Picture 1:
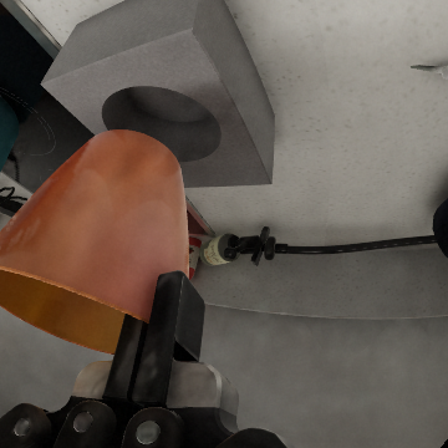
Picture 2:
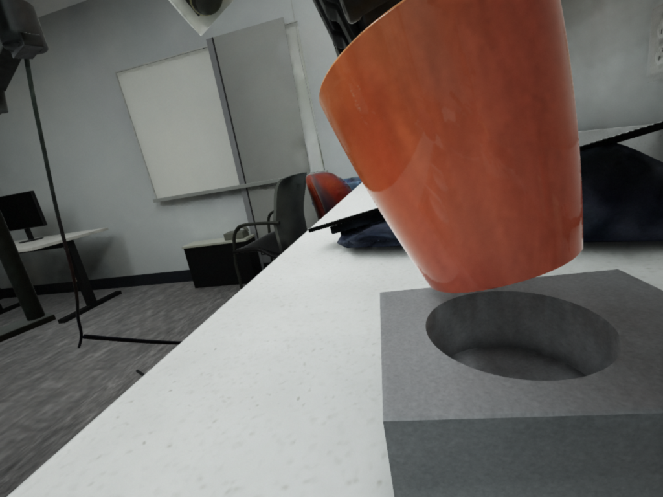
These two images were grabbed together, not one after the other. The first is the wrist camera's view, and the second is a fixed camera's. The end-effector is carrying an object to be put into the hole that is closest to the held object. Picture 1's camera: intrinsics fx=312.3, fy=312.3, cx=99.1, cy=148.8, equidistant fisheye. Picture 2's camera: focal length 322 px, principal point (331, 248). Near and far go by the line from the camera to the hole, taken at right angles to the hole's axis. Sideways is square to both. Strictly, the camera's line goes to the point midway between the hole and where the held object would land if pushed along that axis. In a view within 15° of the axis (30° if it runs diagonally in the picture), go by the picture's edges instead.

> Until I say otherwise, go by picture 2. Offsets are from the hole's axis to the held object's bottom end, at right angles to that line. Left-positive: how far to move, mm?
-3 mm

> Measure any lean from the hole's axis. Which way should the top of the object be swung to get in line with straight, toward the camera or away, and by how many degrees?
Toward the camera, 6°

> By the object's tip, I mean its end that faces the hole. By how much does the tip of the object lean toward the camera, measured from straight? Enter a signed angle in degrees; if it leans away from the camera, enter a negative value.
6°

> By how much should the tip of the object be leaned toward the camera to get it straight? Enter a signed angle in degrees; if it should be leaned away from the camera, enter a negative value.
-6°

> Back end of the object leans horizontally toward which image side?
Left

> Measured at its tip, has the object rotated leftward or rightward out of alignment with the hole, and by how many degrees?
Rightward, 16°

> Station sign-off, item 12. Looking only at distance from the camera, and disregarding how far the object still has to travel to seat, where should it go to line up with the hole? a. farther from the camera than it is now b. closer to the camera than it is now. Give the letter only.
a
